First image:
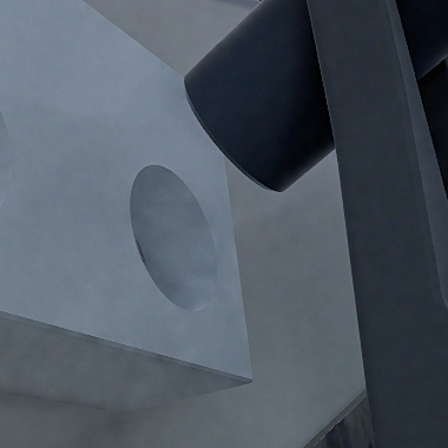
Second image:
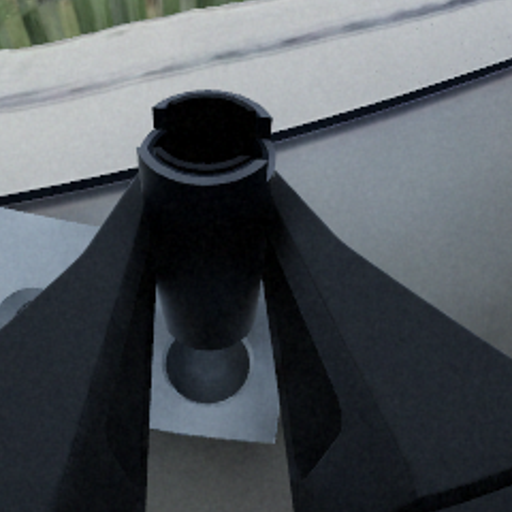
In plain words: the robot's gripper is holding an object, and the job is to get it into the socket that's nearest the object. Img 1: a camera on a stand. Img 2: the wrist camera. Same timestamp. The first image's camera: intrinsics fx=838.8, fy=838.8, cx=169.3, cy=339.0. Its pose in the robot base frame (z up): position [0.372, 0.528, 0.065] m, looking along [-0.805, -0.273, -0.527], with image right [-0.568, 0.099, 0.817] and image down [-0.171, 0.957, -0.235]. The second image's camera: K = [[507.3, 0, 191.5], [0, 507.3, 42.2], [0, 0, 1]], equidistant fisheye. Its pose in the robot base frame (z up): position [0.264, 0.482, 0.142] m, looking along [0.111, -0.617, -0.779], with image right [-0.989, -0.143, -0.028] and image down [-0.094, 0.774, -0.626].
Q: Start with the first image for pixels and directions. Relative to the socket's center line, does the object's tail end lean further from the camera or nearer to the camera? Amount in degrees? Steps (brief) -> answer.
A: If it were straight, the object would be seen about 67° from end-on
It's seen about 75° from end-on
Its tail end leans 75 - 67 = 8° further from the camera, so its leading end points nearer to the camera
Answer: 8° further
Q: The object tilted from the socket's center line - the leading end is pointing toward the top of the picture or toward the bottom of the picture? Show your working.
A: Leading end at (233, 135)
10 mm back along its center line: (281, 91)
If it were straight, that would be at (290, 111)
The difference has a component of 21.7 px toward the top of the picture
At about 6.76 px/mm, that's 21.7 / 6.76 = 3.2 mm
Its tail end leans asin(3.2 / 10) = 19° that way, so its leading end points toward the bottom of the picture
Answer: down
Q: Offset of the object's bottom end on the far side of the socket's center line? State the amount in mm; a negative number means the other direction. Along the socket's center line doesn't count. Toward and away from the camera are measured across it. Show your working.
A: Leading end at (233, 135), socket at (176, 237)
Gap along the axis ≈ 13.3 mm
Pushed straight in, it lands at (164, 164)
Its miss has a component of 14.6 px further from the camera
Scale that way ≈ 2.94 px/mm
Offset = 14.6 / 2.94 = 5.0 mm
Answer: 5.0
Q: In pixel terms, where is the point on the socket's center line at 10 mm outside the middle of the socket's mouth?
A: (228, 218)
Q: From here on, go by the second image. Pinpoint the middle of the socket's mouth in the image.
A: (207, 361)
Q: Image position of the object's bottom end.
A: (209, 310)
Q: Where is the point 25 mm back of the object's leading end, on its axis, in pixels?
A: (208, 255)
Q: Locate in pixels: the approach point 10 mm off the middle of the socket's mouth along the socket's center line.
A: (207, 360)
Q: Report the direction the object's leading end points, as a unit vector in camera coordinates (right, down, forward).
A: [0.03, 0.85, 0.52]
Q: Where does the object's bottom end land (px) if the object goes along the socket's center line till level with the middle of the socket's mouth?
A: (209, 317)
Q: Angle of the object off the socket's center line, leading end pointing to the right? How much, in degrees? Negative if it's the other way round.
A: 0
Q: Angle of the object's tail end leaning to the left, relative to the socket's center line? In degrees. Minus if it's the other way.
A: 0
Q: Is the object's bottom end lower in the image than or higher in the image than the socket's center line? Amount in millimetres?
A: 12.7 mm higher
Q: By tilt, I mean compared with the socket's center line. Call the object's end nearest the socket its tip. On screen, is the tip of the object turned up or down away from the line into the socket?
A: down
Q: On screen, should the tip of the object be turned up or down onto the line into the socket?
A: up
